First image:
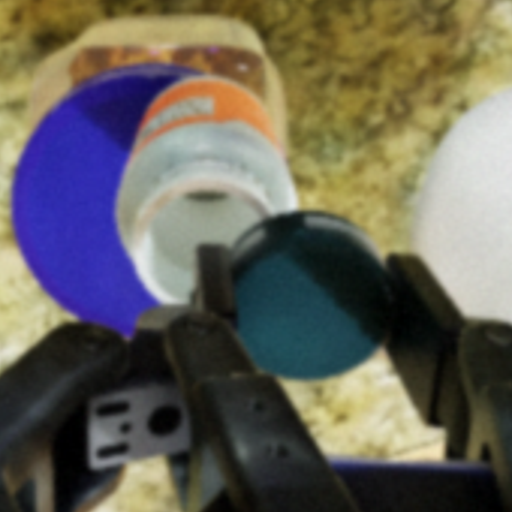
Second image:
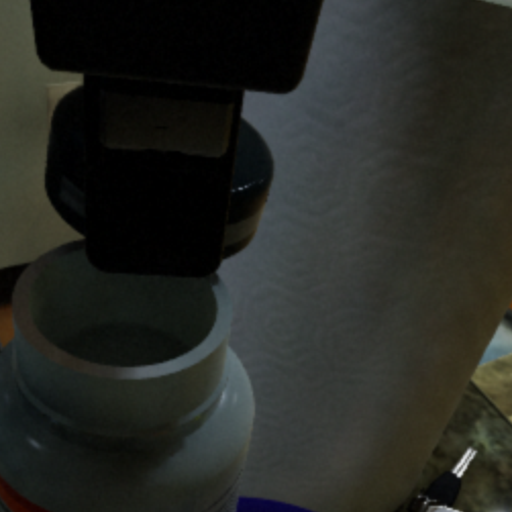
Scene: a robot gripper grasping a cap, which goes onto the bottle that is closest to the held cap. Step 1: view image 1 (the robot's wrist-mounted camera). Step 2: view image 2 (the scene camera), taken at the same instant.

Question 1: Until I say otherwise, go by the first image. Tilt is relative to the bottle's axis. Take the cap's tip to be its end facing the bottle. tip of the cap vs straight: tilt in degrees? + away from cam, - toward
-8°
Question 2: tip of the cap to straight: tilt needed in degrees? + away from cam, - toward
+8°
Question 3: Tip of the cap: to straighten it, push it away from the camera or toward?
Away
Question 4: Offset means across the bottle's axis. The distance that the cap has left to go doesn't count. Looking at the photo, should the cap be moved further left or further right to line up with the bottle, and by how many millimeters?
Further left, 21 mm
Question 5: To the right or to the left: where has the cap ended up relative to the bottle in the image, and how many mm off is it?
To the right, 21 mm
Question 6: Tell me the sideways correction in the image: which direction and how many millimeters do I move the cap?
Left, 21 mm
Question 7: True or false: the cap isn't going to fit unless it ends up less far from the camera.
True
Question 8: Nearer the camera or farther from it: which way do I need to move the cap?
Nearer the camera.
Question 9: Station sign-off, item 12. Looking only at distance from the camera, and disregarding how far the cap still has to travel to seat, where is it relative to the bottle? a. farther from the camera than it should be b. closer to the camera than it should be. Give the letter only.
a
